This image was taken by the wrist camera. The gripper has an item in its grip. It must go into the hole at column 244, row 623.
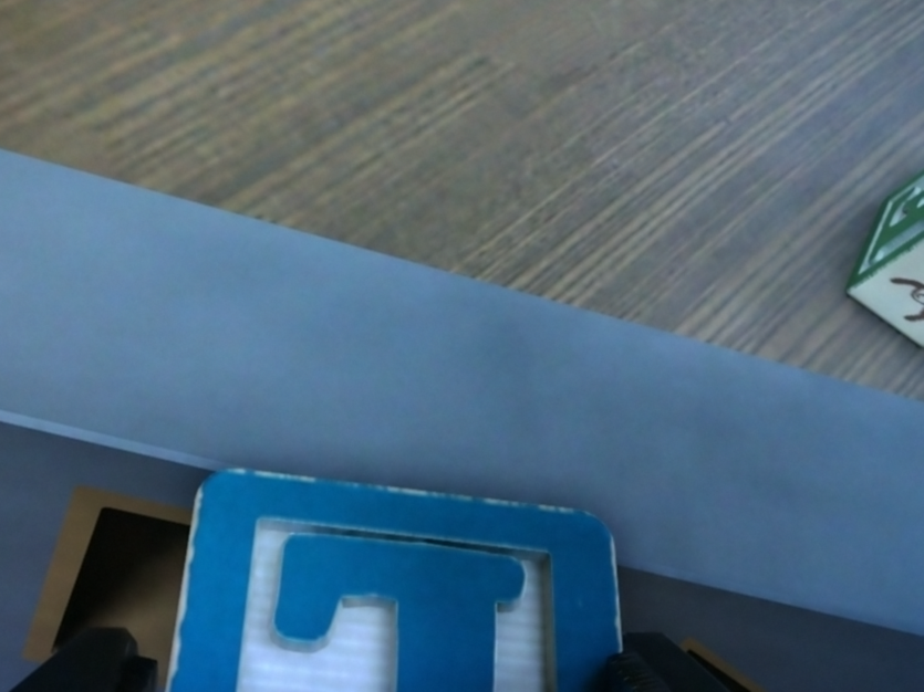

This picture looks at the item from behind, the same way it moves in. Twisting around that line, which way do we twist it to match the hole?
Clockwise.

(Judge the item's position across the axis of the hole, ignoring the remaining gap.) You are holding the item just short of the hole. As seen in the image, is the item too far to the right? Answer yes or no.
Yes

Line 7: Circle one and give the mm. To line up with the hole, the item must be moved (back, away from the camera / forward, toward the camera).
Back, away from the camera, 16 mm

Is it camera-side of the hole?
Yes.

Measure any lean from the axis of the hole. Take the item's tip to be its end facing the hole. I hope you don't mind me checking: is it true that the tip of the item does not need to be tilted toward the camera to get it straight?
Yes

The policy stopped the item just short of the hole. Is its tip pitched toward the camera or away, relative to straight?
Its tip is pitched toward the camera.
